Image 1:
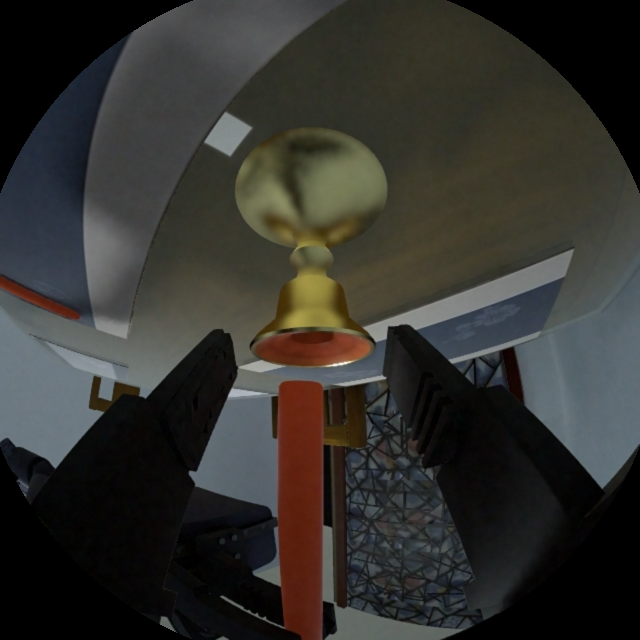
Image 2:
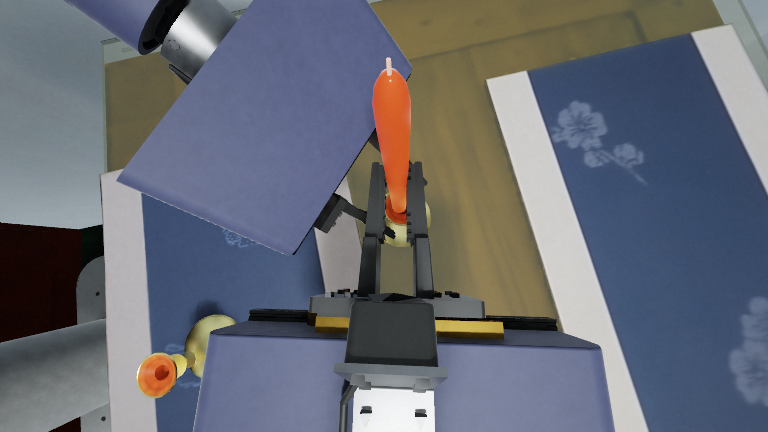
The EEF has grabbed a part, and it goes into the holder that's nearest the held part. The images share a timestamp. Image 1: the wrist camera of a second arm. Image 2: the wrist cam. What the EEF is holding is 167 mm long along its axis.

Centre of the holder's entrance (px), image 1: [312, 353]
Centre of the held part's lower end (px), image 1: [301, 383]
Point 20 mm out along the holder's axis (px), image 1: [314, 426]
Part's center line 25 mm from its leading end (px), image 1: [300, 478]
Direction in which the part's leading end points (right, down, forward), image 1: [0.00, -0.91, 0.42]
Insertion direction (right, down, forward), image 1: [-0.03, -0.91, 0.41]
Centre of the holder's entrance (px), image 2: [402, 206]
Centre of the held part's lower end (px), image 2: [399, 206]
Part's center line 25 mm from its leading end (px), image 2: [398, 200]
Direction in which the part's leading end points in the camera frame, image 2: [0.07, 0.14, 0.99]
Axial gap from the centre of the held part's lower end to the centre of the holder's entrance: 8.7 mm
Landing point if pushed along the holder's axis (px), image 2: [399, 208]
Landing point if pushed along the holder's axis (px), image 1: [300, 352]
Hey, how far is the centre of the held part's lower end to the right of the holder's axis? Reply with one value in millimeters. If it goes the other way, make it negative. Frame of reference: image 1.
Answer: -3.3
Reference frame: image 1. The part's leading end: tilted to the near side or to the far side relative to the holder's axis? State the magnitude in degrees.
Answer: 0°
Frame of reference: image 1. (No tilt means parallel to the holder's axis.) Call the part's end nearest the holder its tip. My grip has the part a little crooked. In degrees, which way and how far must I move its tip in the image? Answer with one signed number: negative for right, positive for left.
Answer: 2°
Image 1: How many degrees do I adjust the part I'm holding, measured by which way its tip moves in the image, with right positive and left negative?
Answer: -2°
